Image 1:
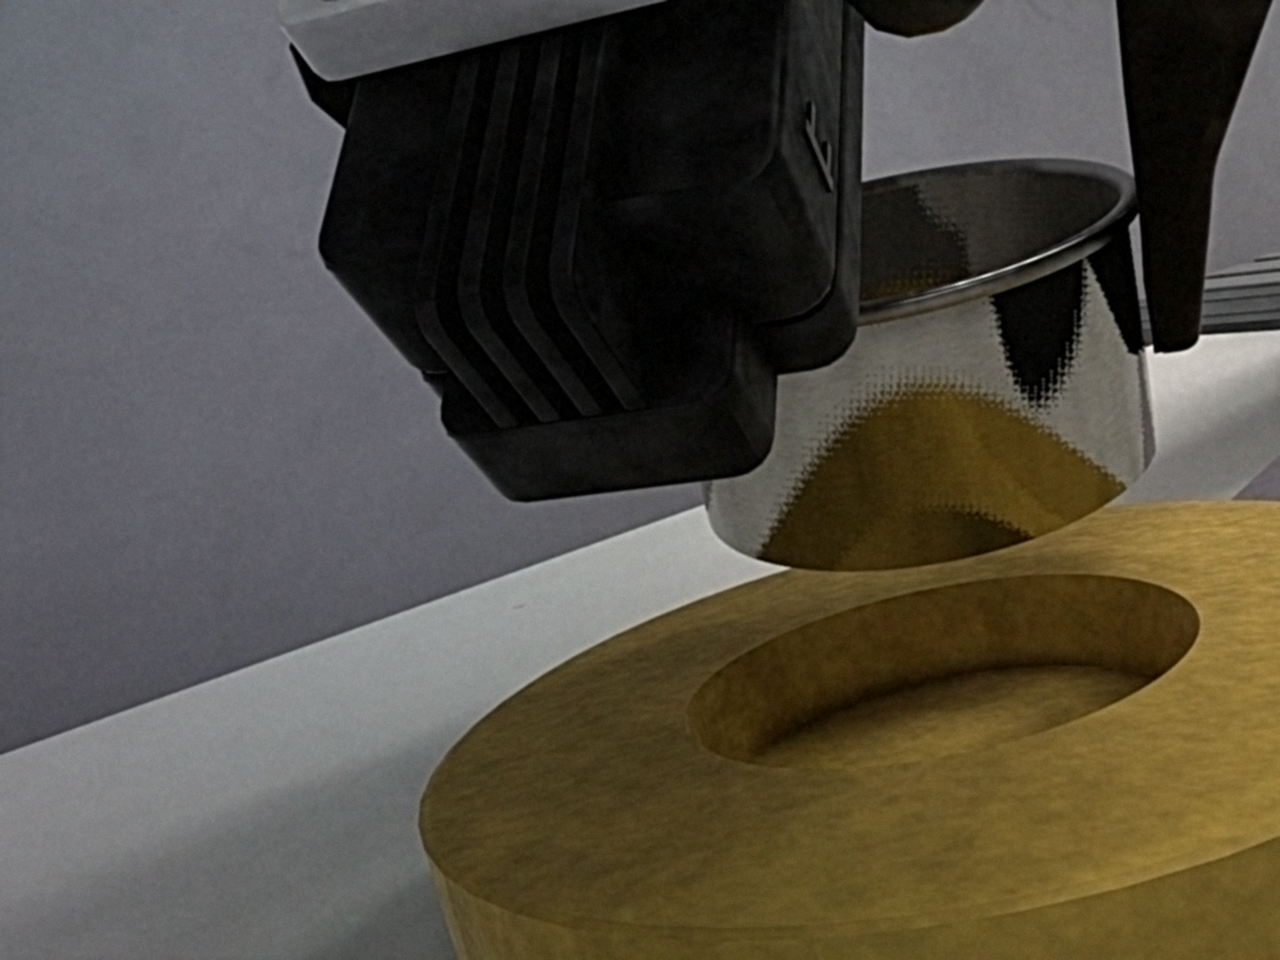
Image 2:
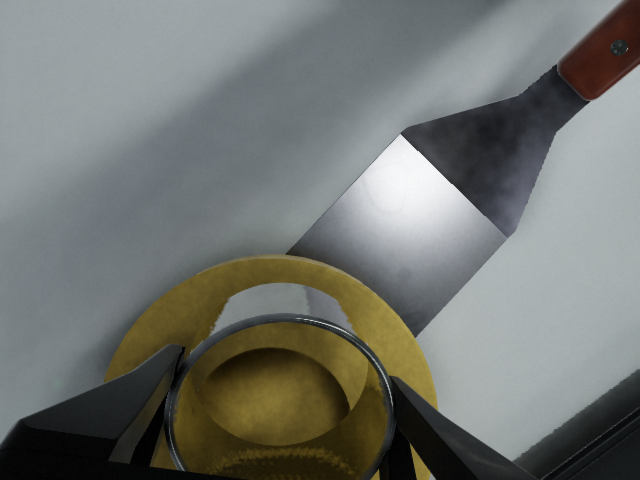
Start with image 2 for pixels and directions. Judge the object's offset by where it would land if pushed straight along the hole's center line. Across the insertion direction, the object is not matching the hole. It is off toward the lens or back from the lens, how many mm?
Toward the lens, 31 mm.

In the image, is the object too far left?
No

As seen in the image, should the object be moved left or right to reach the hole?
Left

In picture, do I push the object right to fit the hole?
No

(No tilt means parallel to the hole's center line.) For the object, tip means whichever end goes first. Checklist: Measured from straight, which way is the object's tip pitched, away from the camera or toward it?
The tip is pitched 11.2° toward the camera.

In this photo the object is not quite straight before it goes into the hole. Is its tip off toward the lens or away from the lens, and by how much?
Toward the lens, 11.2°

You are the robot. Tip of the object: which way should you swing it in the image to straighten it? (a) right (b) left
a
